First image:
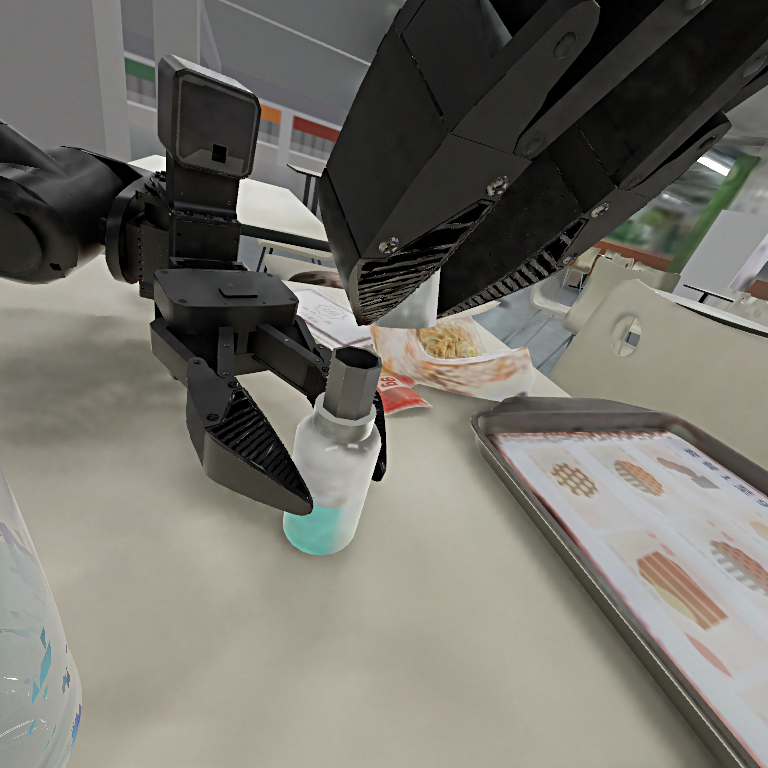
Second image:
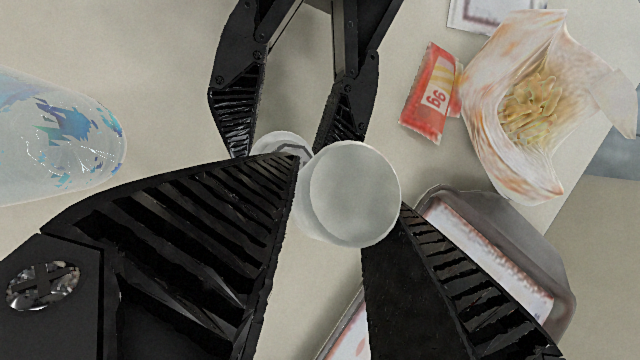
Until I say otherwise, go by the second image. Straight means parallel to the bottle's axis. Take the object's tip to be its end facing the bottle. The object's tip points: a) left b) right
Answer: a

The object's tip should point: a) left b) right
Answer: b

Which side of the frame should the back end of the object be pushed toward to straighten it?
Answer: Left

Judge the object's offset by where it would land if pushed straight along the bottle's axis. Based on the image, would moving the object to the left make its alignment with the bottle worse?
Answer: No

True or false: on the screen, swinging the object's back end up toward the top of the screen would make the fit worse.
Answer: True

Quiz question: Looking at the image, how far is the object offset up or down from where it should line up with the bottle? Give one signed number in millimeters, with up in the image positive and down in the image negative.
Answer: -10.4 mm

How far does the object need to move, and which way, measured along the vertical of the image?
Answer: 10.4 mm toward the top
